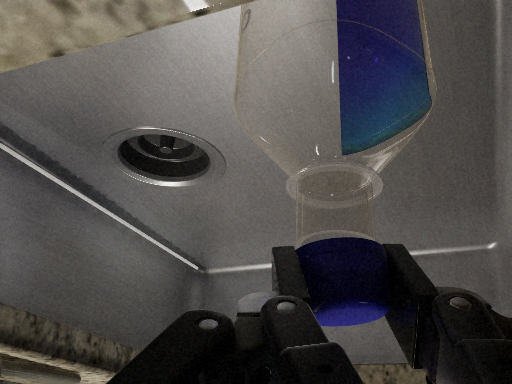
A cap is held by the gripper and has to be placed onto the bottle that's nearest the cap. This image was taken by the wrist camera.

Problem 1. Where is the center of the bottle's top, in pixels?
[335, 245]
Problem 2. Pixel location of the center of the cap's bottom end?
[337, 255]
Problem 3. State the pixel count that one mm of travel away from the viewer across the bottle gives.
1.2
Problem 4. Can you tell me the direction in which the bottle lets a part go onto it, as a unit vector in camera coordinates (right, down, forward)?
[0.05, -0.89, 0.45]
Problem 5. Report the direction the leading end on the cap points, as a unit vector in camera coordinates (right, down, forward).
[-0.03, -0.89, 0.46]
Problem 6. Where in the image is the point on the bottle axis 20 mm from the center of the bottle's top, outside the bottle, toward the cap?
[337, 308]
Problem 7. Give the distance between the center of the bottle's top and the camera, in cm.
16.8 cm
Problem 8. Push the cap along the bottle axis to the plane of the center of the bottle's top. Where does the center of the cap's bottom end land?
[336, 247]
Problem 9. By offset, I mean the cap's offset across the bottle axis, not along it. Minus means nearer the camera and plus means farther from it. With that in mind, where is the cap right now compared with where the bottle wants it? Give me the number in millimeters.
+2 mm
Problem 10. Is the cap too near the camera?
No
